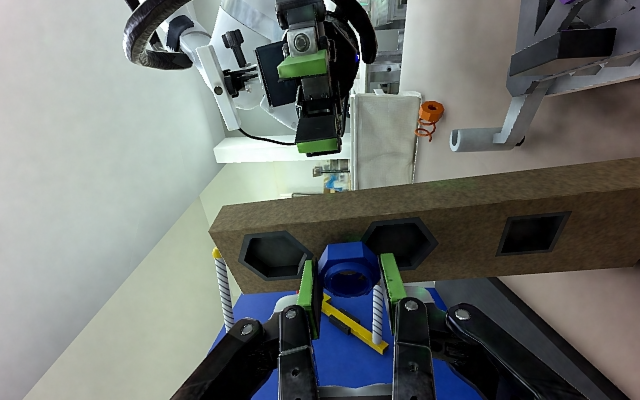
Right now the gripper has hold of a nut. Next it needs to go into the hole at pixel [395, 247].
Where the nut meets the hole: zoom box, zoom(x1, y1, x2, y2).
zoom(210, 90, 480, 360)
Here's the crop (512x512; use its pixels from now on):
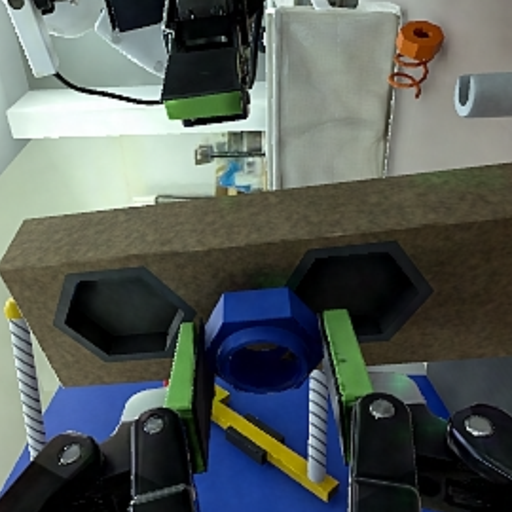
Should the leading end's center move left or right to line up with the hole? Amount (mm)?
Right, 30.5 mm
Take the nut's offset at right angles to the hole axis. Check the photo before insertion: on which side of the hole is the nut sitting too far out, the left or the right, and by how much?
The left, 30.5 mm
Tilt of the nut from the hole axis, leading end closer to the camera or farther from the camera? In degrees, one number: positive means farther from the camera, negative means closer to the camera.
1
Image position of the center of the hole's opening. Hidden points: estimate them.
(351, 298)
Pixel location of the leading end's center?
(261, 327)
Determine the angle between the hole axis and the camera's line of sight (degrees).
47 deg
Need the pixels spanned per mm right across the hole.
3.1
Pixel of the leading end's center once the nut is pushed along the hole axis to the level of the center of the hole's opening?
(259, 302)
